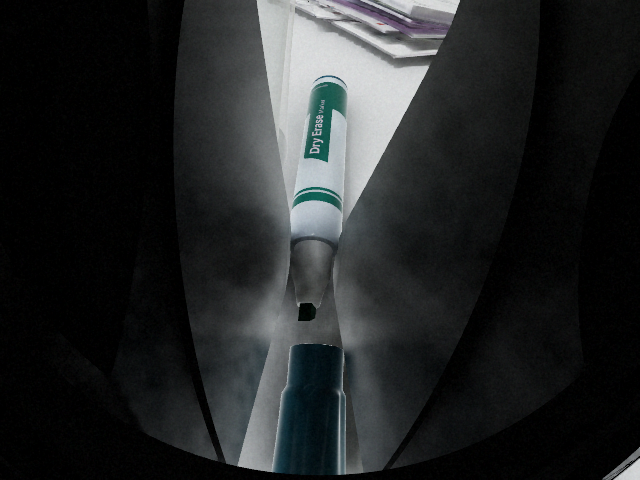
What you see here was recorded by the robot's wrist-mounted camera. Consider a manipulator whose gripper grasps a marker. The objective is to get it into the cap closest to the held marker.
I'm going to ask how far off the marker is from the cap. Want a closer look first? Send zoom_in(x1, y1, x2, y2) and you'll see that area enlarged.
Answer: zoom_in(220, 250, 420, 450)
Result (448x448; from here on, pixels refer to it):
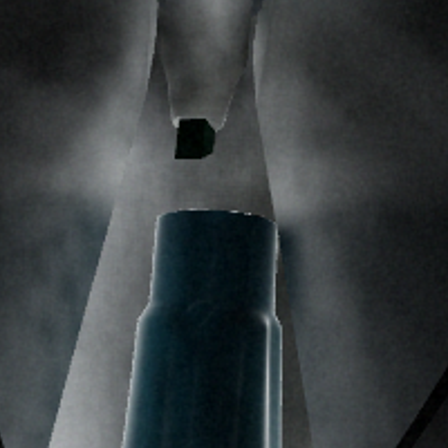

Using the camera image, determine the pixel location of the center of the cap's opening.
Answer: (217, 222)

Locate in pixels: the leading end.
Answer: (191, 162)

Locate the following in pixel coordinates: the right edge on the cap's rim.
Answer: (270, 225)

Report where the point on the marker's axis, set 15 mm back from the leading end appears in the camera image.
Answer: (202, 51)

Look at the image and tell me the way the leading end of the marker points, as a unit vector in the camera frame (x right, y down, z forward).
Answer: [-0.07, 0.84, -0.54]

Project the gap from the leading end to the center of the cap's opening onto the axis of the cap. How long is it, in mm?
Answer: 7.2 mm

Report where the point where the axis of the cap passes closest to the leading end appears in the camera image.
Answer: (220, 164)

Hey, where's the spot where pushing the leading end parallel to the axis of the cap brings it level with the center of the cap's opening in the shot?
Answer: (187, 220)

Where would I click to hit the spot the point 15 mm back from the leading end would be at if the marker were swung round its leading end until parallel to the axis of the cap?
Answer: (201, 51)
